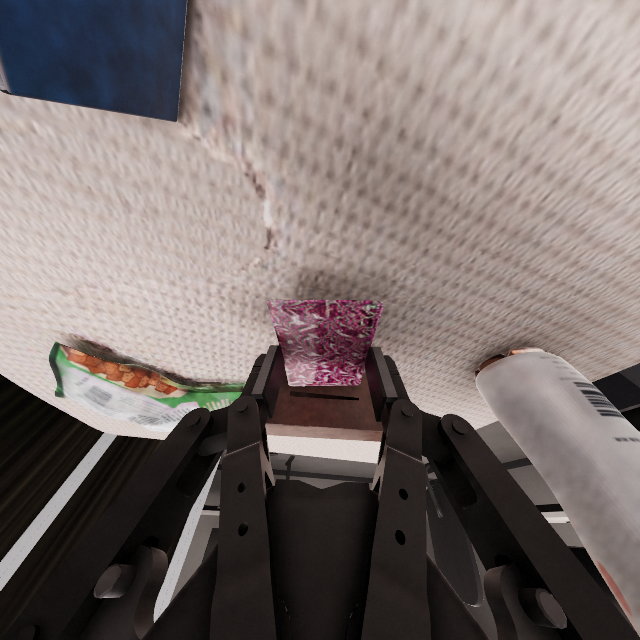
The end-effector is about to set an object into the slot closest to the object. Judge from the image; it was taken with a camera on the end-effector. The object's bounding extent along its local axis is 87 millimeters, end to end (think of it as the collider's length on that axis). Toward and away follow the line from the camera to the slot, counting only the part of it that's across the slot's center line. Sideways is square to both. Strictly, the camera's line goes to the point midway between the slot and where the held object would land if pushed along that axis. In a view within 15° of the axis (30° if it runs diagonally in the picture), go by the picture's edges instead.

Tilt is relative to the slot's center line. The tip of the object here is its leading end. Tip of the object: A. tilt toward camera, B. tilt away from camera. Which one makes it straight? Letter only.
A

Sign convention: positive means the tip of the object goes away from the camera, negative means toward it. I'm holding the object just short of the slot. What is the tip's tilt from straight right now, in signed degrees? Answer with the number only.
7

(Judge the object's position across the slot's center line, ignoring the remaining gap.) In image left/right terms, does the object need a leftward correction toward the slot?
No

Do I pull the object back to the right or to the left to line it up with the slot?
right

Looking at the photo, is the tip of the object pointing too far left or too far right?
It's pointing too far right.

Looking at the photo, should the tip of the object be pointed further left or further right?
It should be pointed further left.
